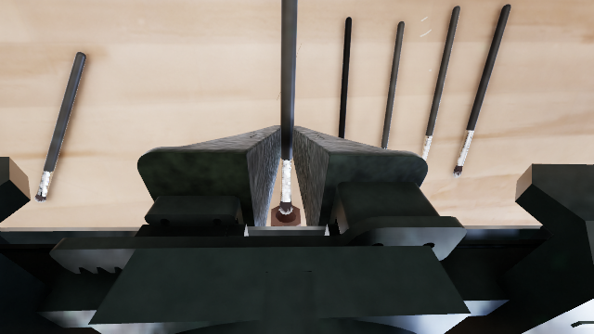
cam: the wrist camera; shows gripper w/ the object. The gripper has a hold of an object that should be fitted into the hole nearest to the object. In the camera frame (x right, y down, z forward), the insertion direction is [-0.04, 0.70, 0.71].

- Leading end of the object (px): [285, 214]
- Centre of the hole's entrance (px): [285, 216]
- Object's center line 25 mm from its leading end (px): [286, 190]
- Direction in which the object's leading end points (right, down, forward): [-0.04, 0.81, 0.59]
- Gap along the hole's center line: 0.20 cm
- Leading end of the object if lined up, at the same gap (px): [285, 214]
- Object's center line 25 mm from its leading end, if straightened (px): [286, 194]
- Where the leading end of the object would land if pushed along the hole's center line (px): [285, 215]
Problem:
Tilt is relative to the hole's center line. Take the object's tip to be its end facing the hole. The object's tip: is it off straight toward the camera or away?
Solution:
Toward, by 9.6°.
